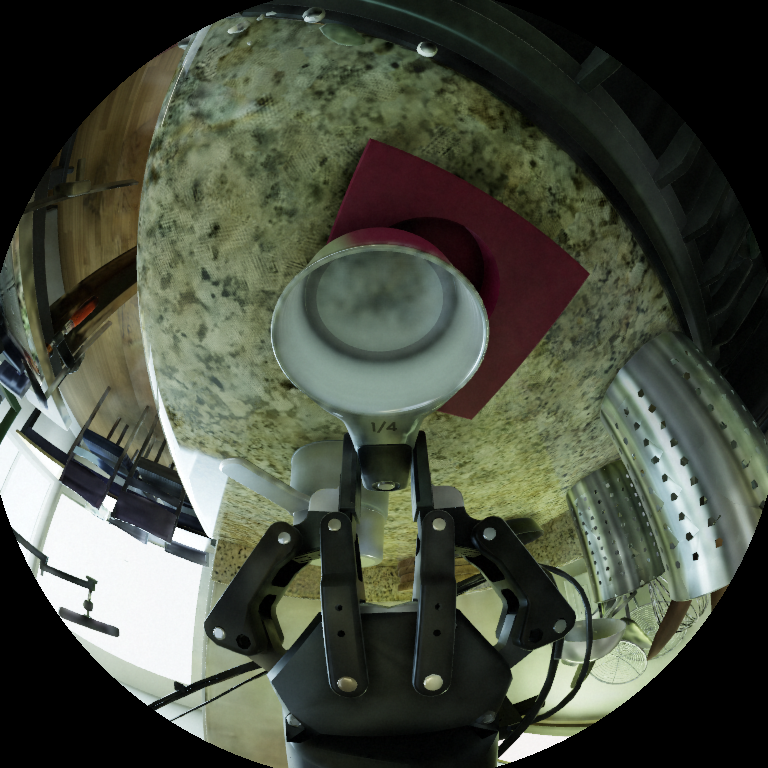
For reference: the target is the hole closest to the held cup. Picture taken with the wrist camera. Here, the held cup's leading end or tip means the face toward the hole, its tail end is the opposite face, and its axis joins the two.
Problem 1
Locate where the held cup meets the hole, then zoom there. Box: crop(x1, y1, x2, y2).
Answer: crop(100, 80, 570, 550)
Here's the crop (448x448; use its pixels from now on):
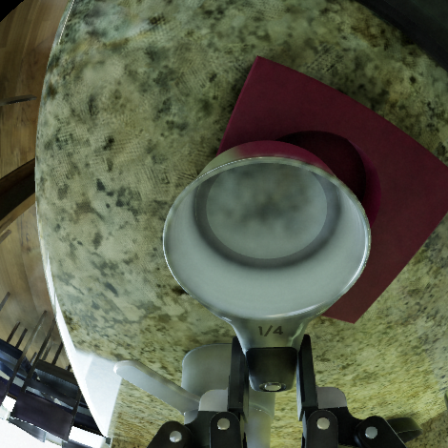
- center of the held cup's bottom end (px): (266,212)
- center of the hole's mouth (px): (311,203)
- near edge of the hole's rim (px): (297,132)
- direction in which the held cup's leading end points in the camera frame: [-0.02, -0.74, 0.67]
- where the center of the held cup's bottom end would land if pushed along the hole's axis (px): (266,203)
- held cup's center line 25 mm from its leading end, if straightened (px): (268,252)
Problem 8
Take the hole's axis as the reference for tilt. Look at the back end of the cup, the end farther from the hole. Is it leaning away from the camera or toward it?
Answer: Away
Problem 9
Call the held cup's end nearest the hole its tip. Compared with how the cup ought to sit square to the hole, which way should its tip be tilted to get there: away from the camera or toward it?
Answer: Away from the camera
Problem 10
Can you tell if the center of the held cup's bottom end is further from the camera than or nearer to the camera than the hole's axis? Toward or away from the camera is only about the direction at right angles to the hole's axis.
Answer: nearer
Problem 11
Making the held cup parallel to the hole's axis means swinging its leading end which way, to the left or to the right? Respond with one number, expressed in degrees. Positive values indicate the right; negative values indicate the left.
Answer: -2
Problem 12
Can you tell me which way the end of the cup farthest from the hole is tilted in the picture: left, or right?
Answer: Left
